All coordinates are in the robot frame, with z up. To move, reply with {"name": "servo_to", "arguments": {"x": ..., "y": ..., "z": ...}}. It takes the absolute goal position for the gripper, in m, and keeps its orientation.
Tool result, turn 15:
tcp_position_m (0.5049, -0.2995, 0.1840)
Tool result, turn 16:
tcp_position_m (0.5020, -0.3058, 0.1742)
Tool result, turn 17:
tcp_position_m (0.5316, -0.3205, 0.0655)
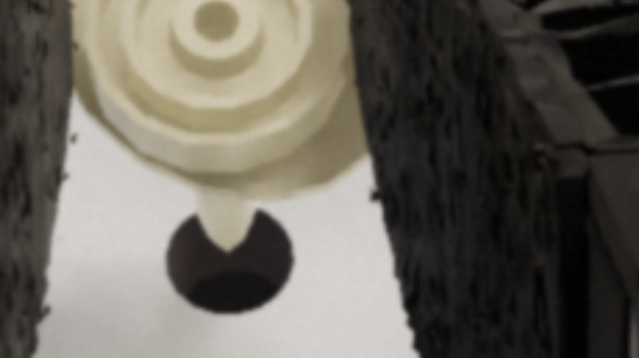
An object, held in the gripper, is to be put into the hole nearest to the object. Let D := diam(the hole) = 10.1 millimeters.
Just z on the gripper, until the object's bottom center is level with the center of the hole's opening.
{"name": "servo_to", "arguments": {"x": 0.5316, "y": -0.3205, "z": 0.0647}}
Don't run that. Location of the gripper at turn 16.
(0.5020, -0.3058, 0.1742)
